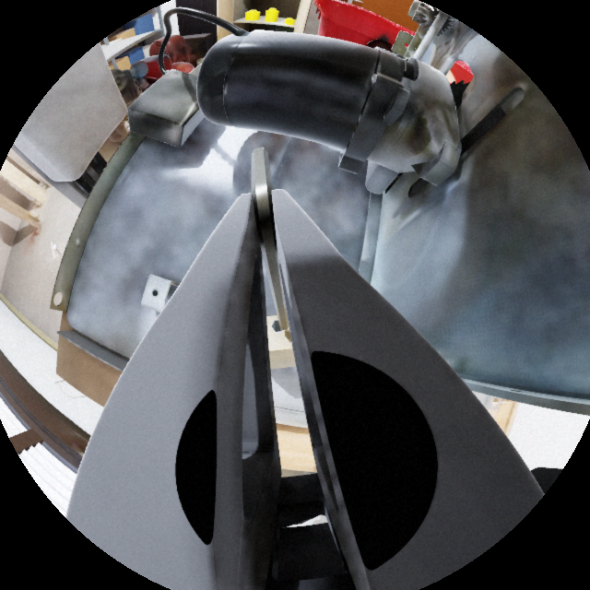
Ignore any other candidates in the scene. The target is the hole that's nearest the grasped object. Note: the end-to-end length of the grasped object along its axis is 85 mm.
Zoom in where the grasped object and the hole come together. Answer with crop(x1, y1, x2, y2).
crop(240, 270, 340, 370)
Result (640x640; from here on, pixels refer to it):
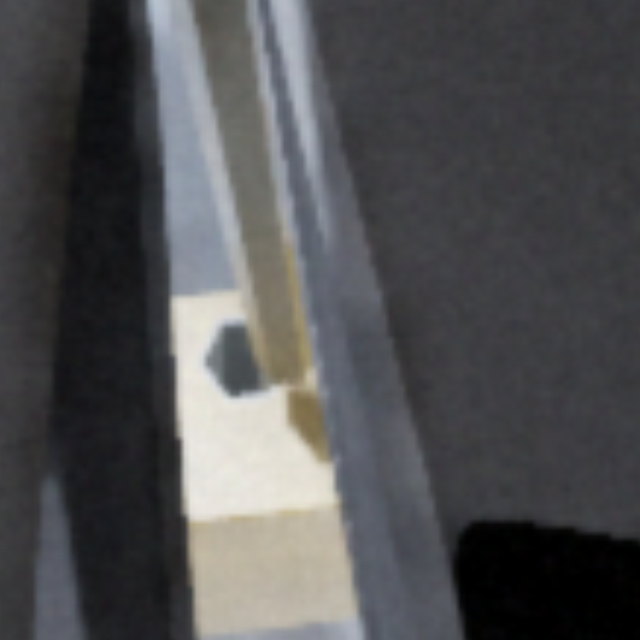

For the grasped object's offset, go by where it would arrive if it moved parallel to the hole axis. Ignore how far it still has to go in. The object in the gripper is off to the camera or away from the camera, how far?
To the camera, 3.1 mm.

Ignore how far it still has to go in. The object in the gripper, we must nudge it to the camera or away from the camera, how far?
Away from the camera, 3.1 mm.

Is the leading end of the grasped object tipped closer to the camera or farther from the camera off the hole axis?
Farther

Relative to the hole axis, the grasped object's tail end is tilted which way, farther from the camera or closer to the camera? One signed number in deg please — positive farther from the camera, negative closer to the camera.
-3.2

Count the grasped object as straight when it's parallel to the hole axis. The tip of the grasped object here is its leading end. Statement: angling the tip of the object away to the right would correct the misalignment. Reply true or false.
false

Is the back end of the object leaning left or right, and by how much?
Left, 4.7°

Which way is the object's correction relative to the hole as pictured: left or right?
Left
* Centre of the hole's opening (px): (244, 357)
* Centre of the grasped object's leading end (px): (286, 357)
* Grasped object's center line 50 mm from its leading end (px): (228, 34)
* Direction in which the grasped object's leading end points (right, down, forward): [0.02, 0.47, 0.88]
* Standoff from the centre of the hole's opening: 7.2 mm
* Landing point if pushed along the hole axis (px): (284, 389)
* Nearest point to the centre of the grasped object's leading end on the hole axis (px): (244, 324)
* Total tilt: 5.7°
